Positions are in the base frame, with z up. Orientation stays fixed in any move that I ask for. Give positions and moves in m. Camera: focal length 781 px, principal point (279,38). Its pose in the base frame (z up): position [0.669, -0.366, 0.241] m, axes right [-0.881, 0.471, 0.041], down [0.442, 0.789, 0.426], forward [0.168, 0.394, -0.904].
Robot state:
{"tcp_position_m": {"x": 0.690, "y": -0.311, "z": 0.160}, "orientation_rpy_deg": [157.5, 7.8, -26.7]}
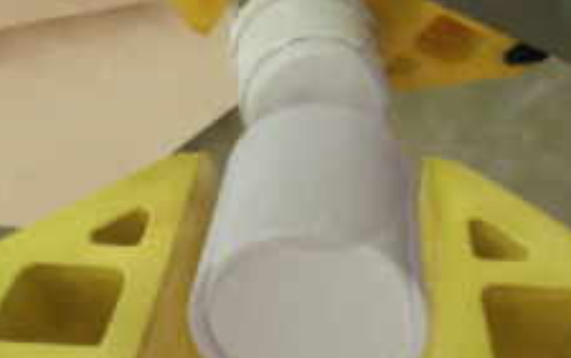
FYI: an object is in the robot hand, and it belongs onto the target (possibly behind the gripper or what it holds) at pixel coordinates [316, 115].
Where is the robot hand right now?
{"x": 0.690, "y": -0.311, "z": 0.160}
